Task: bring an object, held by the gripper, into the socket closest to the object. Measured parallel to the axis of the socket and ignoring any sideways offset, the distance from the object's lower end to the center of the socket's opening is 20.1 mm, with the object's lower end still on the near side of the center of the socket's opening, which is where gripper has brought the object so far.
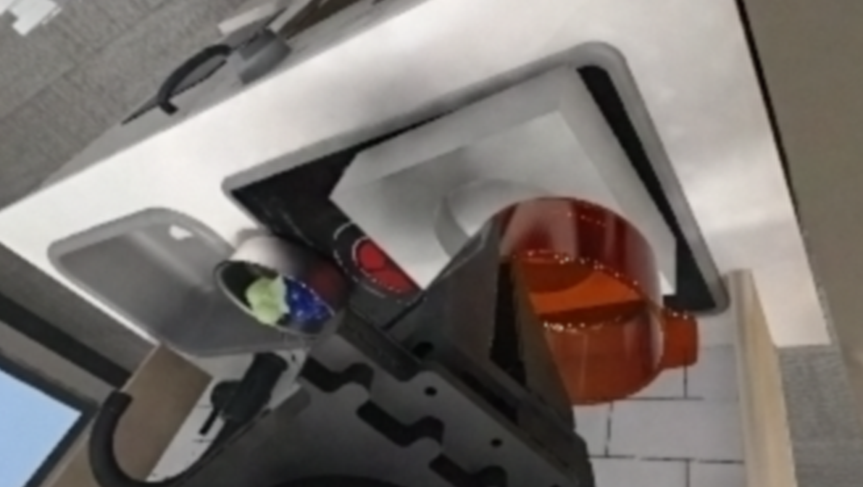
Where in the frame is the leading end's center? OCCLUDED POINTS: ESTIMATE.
[562, 267]
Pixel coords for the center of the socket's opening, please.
[514, 242]
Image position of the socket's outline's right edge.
[598, 263]
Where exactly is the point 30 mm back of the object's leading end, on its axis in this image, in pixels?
[554, 321]
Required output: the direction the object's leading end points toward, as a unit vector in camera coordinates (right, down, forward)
[0.20, -0.57, 0.79]
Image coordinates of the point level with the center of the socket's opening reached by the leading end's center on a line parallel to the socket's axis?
[569, 233]
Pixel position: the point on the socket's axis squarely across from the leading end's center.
[505, 275]
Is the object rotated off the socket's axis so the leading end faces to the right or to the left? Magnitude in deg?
left, 1.2 deg
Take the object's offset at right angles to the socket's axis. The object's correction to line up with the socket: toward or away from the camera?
Away
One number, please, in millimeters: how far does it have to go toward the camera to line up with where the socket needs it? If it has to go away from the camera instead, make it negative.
-16.2 mm
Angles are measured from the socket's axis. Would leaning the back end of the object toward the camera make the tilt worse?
Yes
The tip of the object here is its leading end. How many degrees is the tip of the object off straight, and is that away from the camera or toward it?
8.4°, away from the camera
